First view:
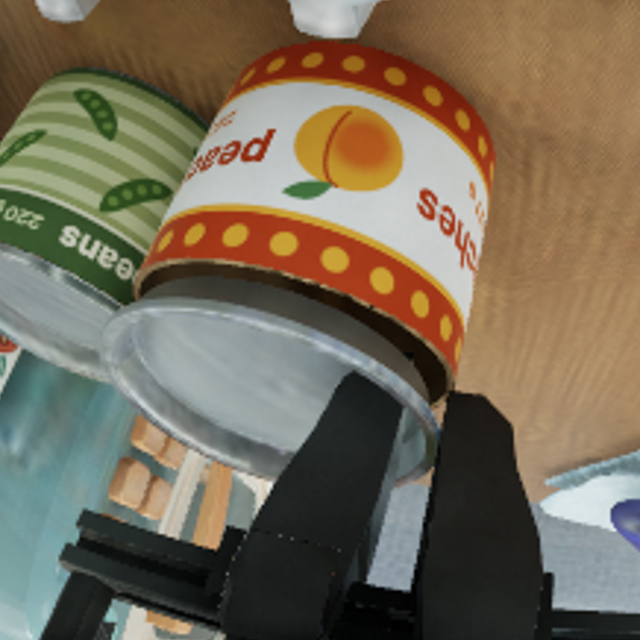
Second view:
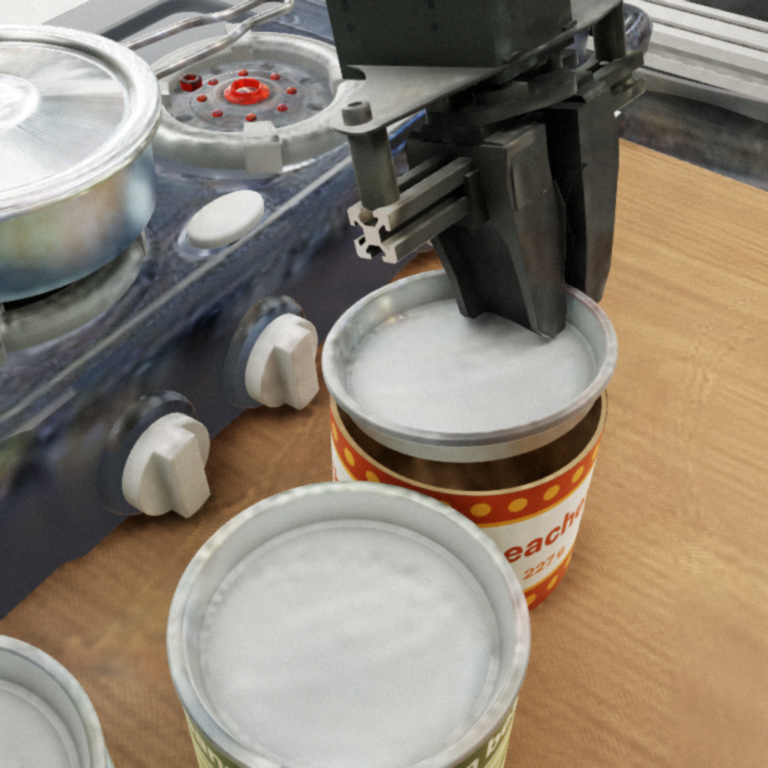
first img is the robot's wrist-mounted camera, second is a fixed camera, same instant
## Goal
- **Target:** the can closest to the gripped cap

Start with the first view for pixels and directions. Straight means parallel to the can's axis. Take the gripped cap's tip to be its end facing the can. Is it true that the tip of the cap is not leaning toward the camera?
Yes

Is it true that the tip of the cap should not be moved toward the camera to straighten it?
No

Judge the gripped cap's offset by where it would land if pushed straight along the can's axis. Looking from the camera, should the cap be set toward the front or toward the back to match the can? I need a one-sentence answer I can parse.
It should be set toward the front.

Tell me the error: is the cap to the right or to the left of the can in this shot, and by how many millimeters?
To the left, 1 millimeter

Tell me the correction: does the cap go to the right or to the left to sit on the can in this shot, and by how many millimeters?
To the right, 1 millimeter
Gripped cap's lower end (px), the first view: x=275, y=377
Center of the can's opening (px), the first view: x=289, y=350
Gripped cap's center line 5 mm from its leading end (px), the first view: x=268, y=399
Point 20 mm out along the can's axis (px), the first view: x=258, y=444
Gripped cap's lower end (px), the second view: x=469, y=375
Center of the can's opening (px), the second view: x=467, y=390
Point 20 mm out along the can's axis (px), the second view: x=473, y=326
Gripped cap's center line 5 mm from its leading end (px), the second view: x=468, y=358
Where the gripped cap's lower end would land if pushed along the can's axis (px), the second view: x=467, y=393
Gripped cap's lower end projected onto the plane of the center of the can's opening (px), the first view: x=284, y=351
